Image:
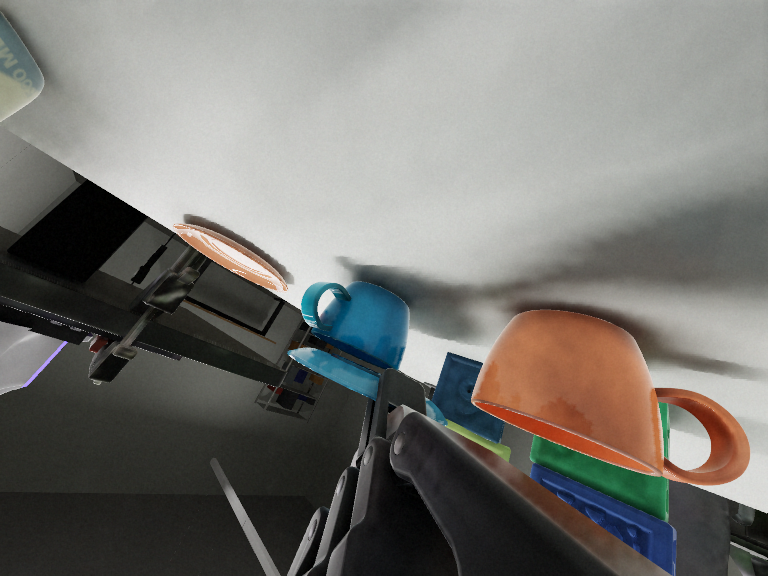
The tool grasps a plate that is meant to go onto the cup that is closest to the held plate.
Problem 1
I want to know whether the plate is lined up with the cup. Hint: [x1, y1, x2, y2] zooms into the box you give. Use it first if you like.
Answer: [270, 260, 490, 480]
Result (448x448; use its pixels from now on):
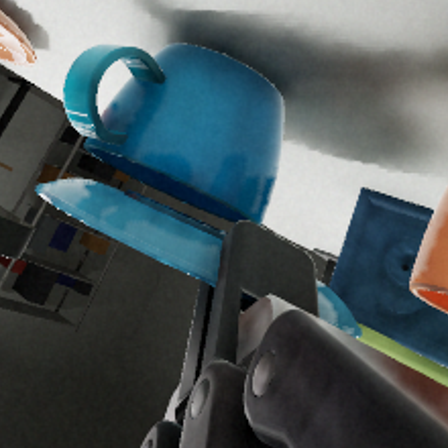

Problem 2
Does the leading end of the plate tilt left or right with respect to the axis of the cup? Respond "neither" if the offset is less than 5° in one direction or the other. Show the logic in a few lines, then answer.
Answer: Leading end at x=208, y=225
10 mm back along its center line: x=194, y=258
If it were straight, that would be at x=194, y=258
The difference has a component of 0.5 px right
At about 3.48 px/mm, that's 0.5 / 3.48 = 0.1 mm
Its rear end leans asin(0.1 / 10) = 1° that way, so its leading end points left
Answer: neither

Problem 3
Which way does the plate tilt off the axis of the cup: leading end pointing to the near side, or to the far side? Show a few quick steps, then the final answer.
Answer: If it were straight, the plate would be seen about 87° from end-on
It's seen about 91° from end-on
Its rear end leans 91 - 87 = 4° to the far side, so its leading end points to the near side
Answer: Near side

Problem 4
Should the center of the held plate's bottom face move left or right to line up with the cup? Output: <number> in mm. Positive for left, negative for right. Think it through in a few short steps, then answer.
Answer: Leading end at x=208, y=225, cup at x=170, y=188
Gap along the axis ≈ 5.2 mm
Pushed straight on, it lands at x=215, y=208
Its miss has a component of 49.2 px right
Scale that way ≈ 3.33 px/mm
Offset = 49.2 / 3.33 = 14.8 mm
Answer: 14.8

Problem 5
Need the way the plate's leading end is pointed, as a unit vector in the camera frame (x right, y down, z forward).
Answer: [0.39, -0.88, 0.28]

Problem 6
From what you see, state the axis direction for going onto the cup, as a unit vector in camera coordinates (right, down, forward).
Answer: [0.40, -0.85, 0.34]

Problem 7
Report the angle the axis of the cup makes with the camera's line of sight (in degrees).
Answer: 85
